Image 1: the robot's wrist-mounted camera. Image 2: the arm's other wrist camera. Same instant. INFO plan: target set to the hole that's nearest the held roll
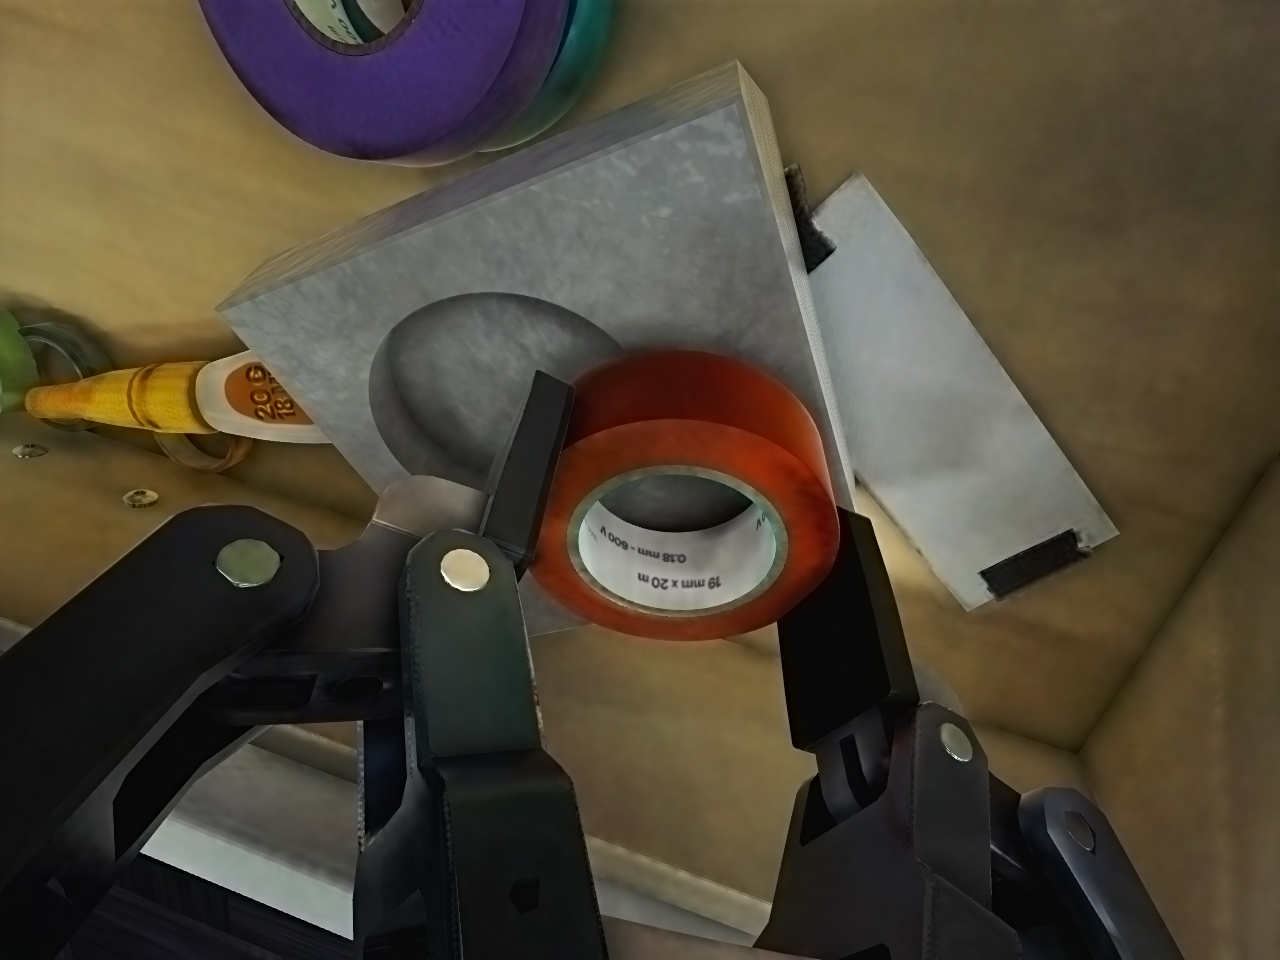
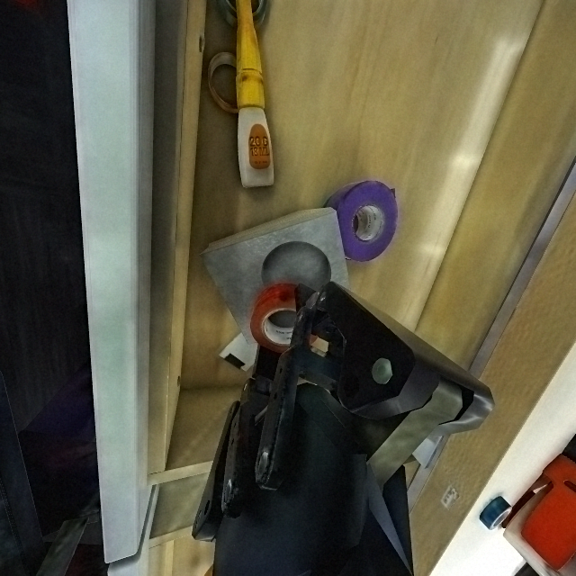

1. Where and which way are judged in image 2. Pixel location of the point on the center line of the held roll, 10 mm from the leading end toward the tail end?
[285, 319]
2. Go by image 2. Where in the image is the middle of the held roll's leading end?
[285, 311]
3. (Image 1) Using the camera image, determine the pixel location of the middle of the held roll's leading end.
[675, 472]
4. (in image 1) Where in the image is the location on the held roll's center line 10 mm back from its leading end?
[674, 510]
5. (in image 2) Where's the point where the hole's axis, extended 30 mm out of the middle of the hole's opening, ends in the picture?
[297, 296]
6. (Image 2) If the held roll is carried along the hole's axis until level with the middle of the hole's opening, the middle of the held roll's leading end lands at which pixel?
[286, 308]
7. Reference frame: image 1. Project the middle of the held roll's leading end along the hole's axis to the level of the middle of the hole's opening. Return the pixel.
[676, 453]
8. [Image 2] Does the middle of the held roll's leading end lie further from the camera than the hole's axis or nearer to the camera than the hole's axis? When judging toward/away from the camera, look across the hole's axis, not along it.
further
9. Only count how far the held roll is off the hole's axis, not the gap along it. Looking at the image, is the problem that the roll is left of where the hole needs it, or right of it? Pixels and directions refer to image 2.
It's left of it.
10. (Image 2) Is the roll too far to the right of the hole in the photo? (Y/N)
N
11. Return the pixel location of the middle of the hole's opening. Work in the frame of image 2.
[295, 276]
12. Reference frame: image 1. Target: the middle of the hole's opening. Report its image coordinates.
[516, 424]
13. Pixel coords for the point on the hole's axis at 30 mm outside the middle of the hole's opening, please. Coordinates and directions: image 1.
[477, 546]
